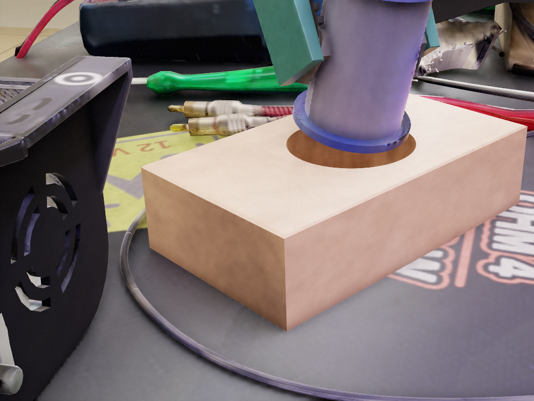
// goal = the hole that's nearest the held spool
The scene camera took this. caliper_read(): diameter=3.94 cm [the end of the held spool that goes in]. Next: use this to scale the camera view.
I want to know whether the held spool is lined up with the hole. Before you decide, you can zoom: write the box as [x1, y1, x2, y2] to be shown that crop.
[220, 0, 520, 300]
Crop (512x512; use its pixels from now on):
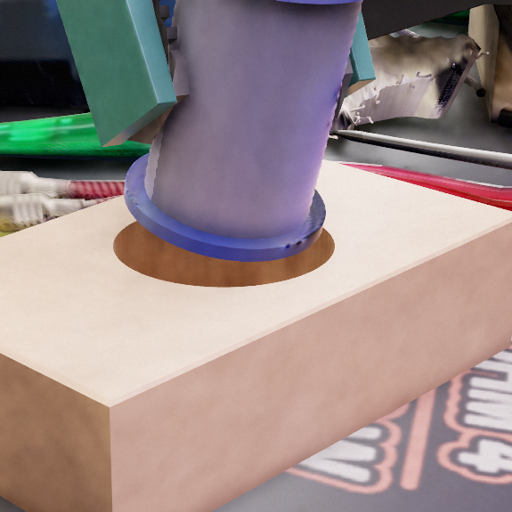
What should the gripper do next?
Tilt the held spool's rear end 10 deg left and 10 deg farther from the camera, pivoting on its bottom. Then push it straight in.
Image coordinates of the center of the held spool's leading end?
(223, 204)
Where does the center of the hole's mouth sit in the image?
(222, 242)
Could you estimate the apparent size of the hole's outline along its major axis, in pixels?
221 px
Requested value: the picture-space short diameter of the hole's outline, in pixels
83 px
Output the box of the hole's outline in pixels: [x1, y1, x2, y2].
[113, 204, 334, 287]
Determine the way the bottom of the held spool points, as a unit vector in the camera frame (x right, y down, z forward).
[-0.13, 0.79, 0.59]
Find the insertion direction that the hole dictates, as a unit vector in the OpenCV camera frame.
[0.03, 0.90, 0.44]
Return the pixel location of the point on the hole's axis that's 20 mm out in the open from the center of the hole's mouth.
(223, 145)
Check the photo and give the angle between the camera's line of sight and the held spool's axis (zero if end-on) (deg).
60 deg
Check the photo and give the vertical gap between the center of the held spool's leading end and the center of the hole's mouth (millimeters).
8.1 mm
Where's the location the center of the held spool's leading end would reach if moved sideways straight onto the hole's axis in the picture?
(223, 204)
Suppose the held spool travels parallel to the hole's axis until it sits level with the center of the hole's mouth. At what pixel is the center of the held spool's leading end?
(222, 243)
